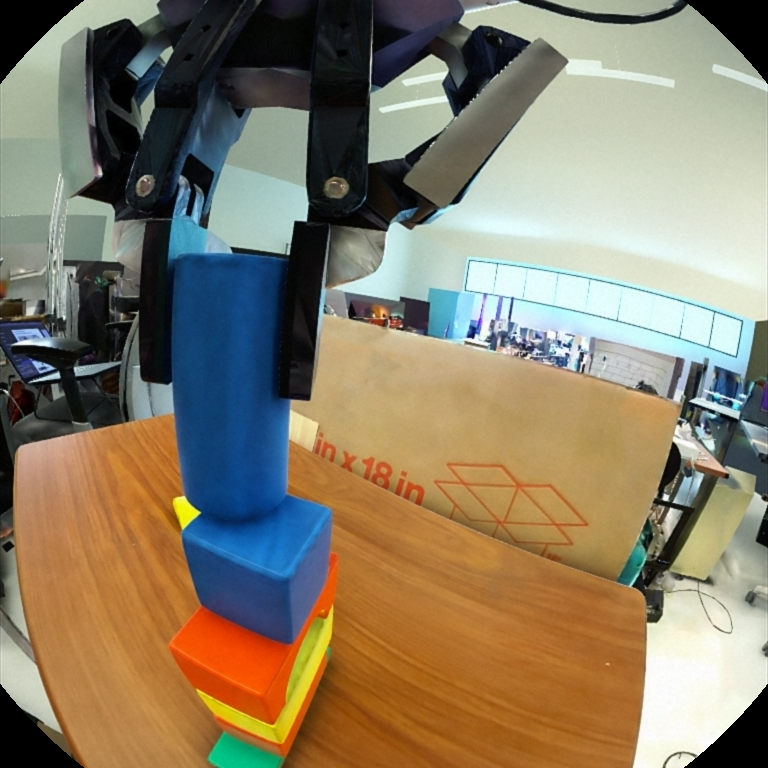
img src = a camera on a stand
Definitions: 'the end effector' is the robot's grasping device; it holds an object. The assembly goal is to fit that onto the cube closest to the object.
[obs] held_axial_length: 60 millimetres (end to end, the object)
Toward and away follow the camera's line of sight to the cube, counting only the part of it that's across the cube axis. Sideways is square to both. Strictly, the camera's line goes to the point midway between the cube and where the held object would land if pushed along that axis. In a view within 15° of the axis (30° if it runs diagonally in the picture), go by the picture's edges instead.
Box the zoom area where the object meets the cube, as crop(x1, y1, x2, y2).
crop(10, 200, 480, 670)
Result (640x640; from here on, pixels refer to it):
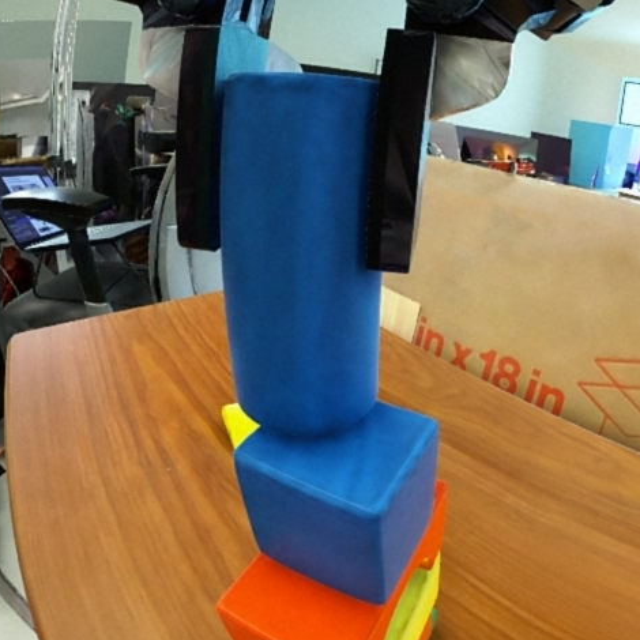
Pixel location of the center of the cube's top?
[338, 435]
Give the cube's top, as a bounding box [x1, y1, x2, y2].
[226, 376, 441, 517]
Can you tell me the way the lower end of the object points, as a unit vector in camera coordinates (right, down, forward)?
[-0.14, 0.95, 0.28]
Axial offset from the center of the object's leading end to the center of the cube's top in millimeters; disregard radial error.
0.7 mm
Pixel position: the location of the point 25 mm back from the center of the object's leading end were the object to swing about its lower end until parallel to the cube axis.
[302, 276]
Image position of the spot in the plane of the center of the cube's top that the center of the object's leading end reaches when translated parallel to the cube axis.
[307, 393]
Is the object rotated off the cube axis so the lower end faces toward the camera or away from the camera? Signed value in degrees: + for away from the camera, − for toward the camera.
1
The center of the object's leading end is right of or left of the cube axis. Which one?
left
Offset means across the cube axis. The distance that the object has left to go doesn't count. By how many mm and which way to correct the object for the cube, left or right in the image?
5.6 mm right
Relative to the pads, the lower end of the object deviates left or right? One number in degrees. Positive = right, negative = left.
0
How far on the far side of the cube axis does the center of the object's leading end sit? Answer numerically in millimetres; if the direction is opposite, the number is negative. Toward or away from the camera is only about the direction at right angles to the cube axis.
14.0
